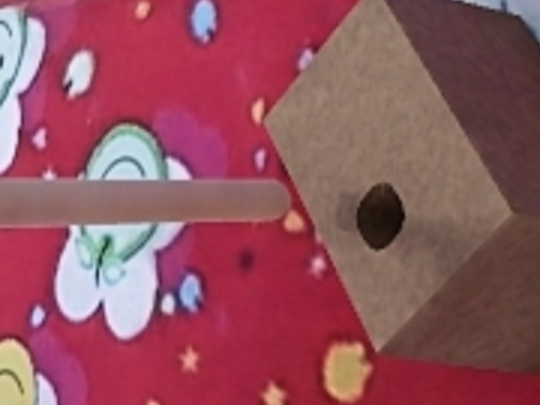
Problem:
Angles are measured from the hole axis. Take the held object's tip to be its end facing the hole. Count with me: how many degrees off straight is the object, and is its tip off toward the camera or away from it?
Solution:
22 degrees, away from the camera.

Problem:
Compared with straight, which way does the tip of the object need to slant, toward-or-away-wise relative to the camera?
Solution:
Toward the camera

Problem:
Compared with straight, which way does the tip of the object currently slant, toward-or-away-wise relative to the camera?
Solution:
Away from the camera

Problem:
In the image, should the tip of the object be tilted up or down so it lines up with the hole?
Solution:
down

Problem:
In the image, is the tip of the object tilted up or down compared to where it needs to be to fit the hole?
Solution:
up

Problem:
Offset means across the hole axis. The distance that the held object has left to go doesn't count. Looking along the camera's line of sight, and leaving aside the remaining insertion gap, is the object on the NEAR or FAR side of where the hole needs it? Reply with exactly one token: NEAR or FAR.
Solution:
FAR

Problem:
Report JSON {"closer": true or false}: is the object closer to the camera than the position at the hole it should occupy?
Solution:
{"closer": false}

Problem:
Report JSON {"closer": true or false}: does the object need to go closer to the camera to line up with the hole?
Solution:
{"closer": true}
